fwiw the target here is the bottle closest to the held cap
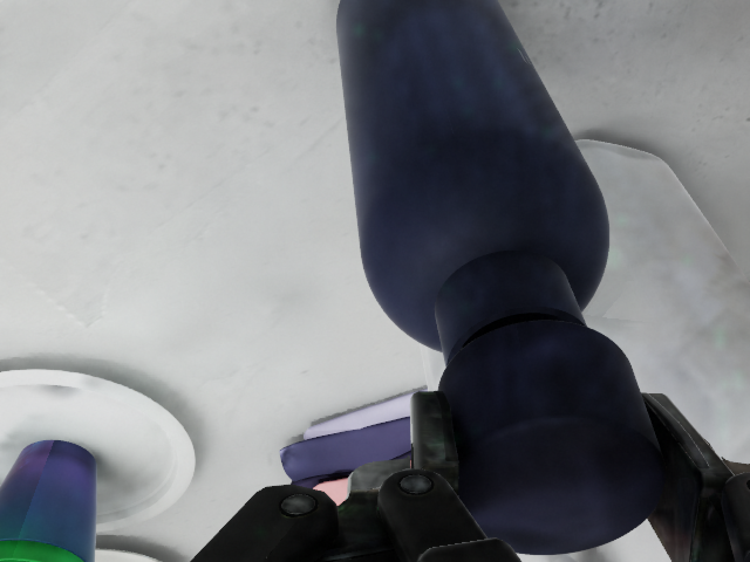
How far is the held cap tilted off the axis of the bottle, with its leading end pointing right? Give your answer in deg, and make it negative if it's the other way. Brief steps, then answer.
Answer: Leading end at (533, 390)
20 mm back along its center line: (548, 463)
If it were straight, that would be at (557, 466)
The difference has a component of 8.1 px left
At about 5.08 px/mm, that's 8.1 / 5.08 = 1.6 mm
Its rear end leans asin(1.6 / 20) = 5° that way, so its leading end points right
So: 5
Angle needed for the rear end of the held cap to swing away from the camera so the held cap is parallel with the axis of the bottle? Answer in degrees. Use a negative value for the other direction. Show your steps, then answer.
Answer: Leading end at (533, 390)
20 mm back along its center line: (548, 463)
If it were straight, that would be at (557, 466)
The difference has a component of 4.3 px closer to the camera
At about 2.89 px/mm, that's 4.3 / 2.89 = 1.5 mm
Its rear end leans asin(1.5 / 20) = 4° that way, so its leading end points farther from the camera
So: 4
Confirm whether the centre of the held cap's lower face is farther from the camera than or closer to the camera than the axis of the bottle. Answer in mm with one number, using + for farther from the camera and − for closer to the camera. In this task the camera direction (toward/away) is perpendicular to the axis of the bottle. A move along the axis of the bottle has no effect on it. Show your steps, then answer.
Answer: Leading end at (533, 390), bottle at (519, 361)
Gap along the axis ≈ 19.1 mm
Pushed straight on, it lands at (514, 330)
Its miss has a component of 31.2 px closer to the camera
Scale that way ≈ 2.8 px/mm
Offset = 31.2 / 2.8 = 11.1 mm
So: -11.1
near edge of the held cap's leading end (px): (512, 321)
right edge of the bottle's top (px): (593, 340)
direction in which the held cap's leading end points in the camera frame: [0.02, -0.62, 0.79]
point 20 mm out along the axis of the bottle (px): (539, 424)
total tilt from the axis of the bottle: 6°
